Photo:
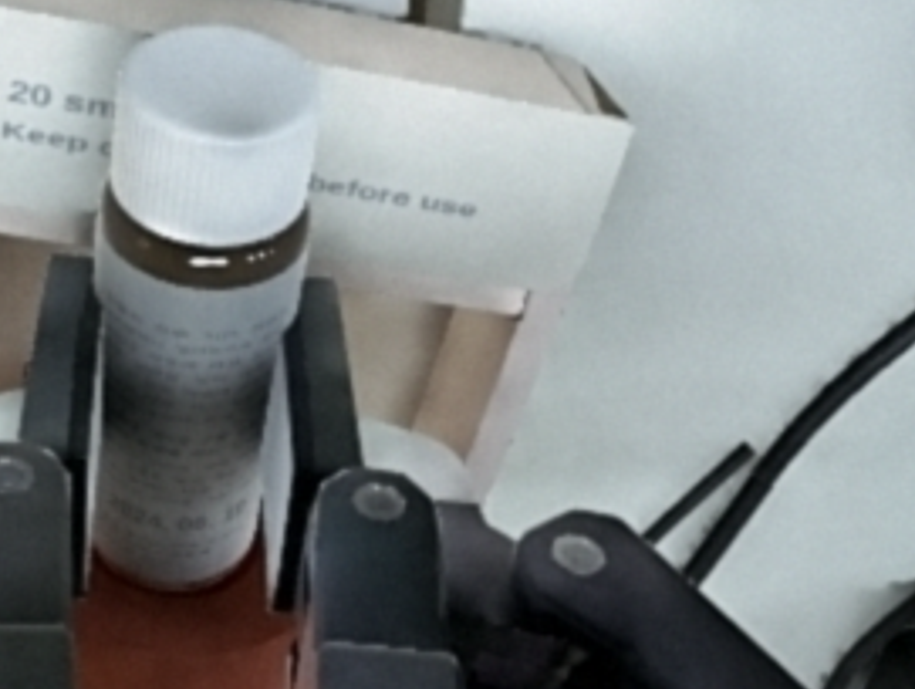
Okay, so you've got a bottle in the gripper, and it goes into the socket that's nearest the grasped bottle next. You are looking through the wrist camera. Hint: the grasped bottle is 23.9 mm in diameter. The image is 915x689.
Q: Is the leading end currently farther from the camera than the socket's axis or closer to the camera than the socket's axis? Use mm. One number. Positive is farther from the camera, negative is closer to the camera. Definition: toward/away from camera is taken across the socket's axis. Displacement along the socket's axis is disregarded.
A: -2
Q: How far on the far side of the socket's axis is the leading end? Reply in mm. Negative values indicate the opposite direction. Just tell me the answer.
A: -2
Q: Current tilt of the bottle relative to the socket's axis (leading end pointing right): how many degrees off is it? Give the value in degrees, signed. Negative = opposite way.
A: +4
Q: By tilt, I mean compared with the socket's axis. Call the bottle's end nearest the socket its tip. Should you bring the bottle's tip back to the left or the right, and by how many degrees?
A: The left, 4°
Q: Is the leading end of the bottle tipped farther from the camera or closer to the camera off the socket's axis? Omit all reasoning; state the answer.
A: Farther
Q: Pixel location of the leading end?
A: [169, 527]
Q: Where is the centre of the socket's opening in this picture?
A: [167, 529]
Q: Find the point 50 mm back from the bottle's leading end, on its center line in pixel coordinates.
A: [198, 274]
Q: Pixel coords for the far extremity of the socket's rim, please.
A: [181, 470]
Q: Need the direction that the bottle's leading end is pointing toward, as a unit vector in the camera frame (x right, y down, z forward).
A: [-0.12, 0.77, 0.63]
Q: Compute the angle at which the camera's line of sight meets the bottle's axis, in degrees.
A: 36°
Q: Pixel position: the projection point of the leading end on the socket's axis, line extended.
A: [170, 516]
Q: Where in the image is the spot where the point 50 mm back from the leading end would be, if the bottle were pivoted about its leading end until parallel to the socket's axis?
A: [237, 231]
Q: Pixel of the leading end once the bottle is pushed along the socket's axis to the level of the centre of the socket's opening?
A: [166, 540]
